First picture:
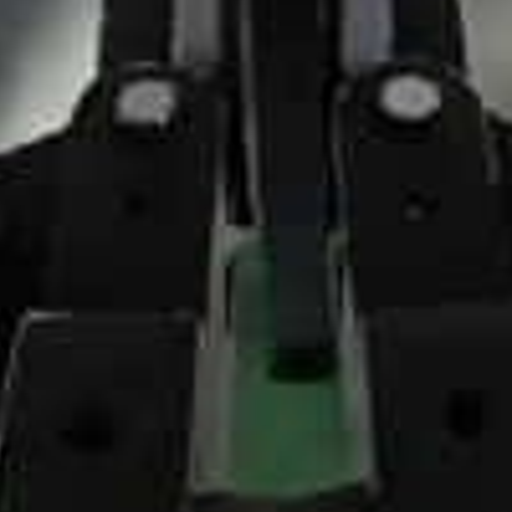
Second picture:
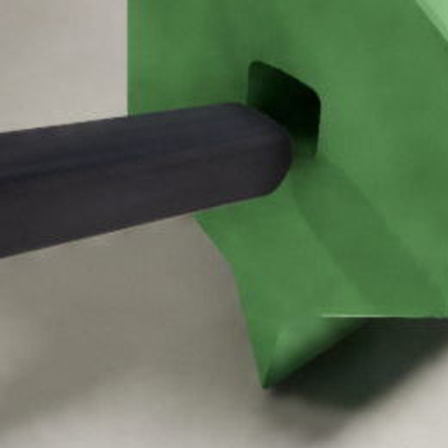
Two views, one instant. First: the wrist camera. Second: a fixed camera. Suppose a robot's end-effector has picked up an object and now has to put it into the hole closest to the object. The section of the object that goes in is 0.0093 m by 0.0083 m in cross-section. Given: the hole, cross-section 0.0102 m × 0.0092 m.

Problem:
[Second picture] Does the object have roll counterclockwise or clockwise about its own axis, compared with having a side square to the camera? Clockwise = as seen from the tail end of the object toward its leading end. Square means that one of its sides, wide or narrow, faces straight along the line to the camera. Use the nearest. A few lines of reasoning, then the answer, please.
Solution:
Across its leading end, its midline runs from (259, 177) to (274, 112)
Square to the camera, that would run from (274, 179) to (259, 109)
So it's rolled about 32° clockwise
Answer: clockwise
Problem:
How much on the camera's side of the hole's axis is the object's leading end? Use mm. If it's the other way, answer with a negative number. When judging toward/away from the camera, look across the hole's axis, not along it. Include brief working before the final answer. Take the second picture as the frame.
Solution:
The second picture: leading end at (267, 144), hole at (282, 110)
The first picture: leading end at (299, 327), hole at (299, 356)
Let g be the gap along the axis, d the offset away from the second picture's camera, and s the offset downward in the second picture
s ≈ 2.7 mm
In the second picture it looks 2.8 mm out along the axis: 0.78 g + 0.62 d - 0.01 s = 2.8
In the first picture it looks 0.2 mm across the axis (right is positive): 0.81 d - 0.59 s = 0.2
Solving: g = 1.9 mm, d = 2.2 mm
Answer: -2.2
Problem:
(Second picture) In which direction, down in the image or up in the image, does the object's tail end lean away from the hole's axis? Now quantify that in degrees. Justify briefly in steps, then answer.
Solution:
Leading end at (267, 144)
20 mm back along its center line: (94, 178)
If it were straight, that would be at (93, 218)
The difference has a component of 37.3 px up in the image
At about 11.36 px/mm, that's 37.3 / 11.36 = 3.3 mm
Its tail end leans asin(3.3 / 20) = 9° that way, so its leading end points down in the image
Answer: up, 9°
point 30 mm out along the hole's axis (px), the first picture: (292, 193)
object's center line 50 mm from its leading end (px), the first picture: (291, 100)
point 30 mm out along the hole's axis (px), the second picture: (2, 222)
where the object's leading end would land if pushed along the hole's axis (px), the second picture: (281, 139)
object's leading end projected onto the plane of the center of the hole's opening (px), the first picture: (300, 337)
